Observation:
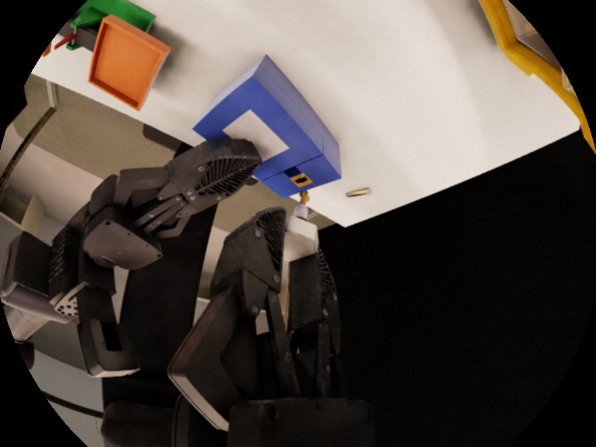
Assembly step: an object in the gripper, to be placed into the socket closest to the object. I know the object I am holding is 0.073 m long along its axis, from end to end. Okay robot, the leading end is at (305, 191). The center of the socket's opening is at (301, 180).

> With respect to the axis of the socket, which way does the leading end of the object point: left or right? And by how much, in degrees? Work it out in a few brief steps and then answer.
Leading end at (305, 191)
50 mm back along its center line: (297, 227)
If it were straight, that would be at (303, 237)
The difference has a component of 6.7 px left
At about 1.18 px/mm, that's 6.7 / 1.18 = 5.7 mm
Its back end leans asin(5.7 / 50) = 7° that way, so its leading end points right
Final answer: 7° right
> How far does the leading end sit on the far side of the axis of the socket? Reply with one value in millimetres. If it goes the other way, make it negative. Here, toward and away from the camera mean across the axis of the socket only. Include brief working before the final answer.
Leading end at (305, 191), socket at (301, 180)
Gap along the axis ≈ 14.1 mm
Pushed straight in, it lands at (306, 180)
Its miss has a component of 1.0 px towards the camera
Scale that way ≈ 0.6 px/mm
Offset = 1.0 / 0.6 = 1.7 mm
Final answer: -1.7
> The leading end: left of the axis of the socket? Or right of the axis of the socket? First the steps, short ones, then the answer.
Leading end at (305, 191), socket at (301, 180)
Gap along the axis ≈ 14.1 mm
Pushed straight in, it lands at (306, 180)
Its miss has a component of 5.1 px right
Scale that way ≈ 0.97 px/mm
Offset = 5.1 / 0.97 = 5.3 mm
Final answer: Right
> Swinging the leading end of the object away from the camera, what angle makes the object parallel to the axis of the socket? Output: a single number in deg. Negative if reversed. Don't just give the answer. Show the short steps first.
If it were straight, the object would be seen about 54° from end-on
It's seen about 37° from end-on
Its back end leans 54 - 37 = 17° towards the camera, so its leading end points away from the camera
Final answer: -17
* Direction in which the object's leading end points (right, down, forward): [0.17, -0.70, 0.69]
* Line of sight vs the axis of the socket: 51°
